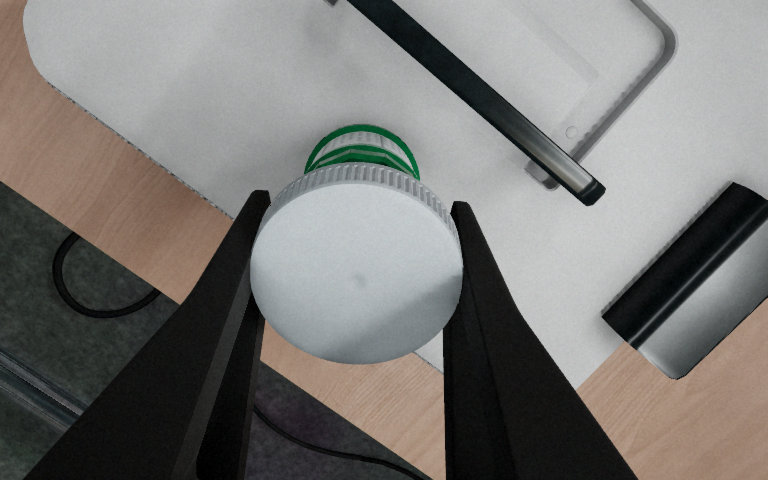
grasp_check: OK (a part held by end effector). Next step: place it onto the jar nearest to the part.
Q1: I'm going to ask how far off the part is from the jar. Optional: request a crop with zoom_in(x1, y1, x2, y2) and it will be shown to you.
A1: zoom_in(170, 10, 560, 400)
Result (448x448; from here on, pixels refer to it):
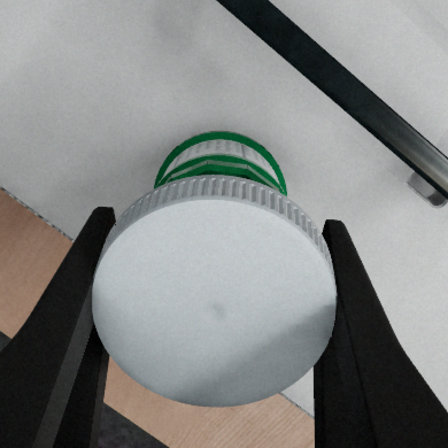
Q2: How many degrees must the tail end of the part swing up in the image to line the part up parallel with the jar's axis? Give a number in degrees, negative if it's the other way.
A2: 12
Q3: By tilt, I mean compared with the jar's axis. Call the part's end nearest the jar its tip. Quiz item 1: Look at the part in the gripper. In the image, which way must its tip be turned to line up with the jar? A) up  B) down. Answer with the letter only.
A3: B
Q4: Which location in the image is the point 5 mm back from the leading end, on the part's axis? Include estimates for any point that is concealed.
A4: [215, 299]
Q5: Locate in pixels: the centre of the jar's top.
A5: [218, 240]
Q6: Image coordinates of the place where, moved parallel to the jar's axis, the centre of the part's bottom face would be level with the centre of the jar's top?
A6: [219, 231]
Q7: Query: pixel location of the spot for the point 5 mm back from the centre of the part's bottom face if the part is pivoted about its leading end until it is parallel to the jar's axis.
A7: [215, 293]
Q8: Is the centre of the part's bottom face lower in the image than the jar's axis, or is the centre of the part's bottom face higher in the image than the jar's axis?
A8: higher
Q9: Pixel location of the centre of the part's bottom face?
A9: [216, 284]
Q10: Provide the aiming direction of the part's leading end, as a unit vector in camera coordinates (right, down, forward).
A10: [0.01, -0.48, 0.88]
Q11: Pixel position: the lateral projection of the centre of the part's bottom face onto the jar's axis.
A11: [215, 296]
